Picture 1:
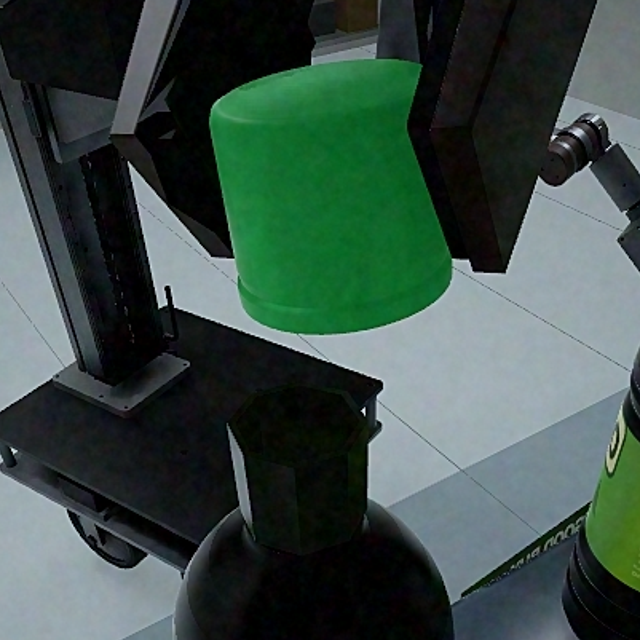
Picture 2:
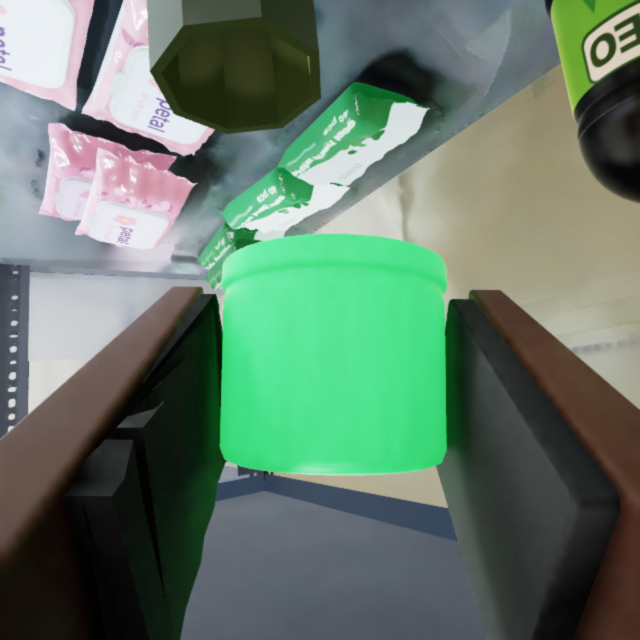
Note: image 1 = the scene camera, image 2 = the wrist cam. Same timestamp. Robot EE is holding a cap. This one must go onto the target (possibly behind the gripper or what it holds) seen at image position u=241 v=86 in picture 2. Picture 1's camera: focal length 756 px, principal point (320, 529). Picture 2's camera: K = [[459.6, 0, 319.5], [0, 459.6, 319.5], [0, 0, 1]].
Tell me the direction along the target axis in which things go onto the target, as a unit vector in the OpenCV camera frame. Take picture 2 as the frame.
[-0.10, -0.98, 0.17]
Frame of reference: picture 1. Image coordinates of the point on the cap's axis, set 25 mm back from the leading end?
(321, 87)
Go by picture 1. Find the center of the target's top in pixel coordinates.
(297, 421)
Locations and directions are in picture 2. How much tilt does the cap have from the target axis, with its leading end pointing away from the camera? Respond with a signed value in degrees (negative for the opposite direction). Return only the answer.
1
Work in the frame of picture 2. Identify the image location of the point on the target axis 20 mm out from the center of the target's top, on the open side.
(252, 215)
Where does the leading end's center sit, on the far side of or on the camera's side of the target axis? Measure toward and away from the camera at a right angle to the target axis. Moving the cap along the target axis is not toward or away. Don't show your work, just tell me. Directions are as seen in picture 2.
far side
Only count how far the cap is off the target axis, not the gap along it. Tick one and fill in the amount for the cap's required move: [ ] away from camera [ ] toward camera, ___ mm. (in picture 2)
Toward camera, 1.2 mm
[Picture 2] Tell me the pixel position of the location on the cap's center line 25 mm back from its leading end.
(332, 459)
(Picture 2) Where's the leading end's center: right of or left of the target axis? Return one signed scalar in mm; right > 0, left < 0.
10.4
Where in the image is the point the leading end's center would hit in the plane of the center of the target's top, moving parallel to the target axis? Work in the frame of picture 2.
(312, 86)
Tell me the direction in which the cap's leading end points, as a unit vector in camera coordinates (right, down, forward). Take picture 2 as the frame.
[0.01, -0.98, 0.18]
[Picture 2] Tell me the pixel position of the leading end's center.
(333, 272)
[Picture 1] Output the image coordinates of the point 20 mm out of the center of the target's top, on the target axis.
(289, 320)
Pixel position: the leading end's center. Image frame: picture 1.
(345, 283)
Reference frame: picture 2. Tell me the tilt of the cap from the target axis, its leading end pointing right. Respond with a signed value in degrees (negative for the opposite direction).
7
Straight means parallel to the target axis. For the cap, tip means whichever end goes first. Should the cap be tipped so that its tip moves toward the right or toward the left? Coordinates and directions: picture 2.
Its tip should move toward the left.
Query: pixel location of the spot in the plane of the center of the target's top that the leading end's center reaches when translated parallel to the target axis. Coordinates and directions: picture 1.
(347, 441)
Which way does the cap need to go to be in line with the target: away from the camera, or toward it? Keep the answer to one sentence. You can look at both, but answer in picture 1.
It needs to go away from the camera.
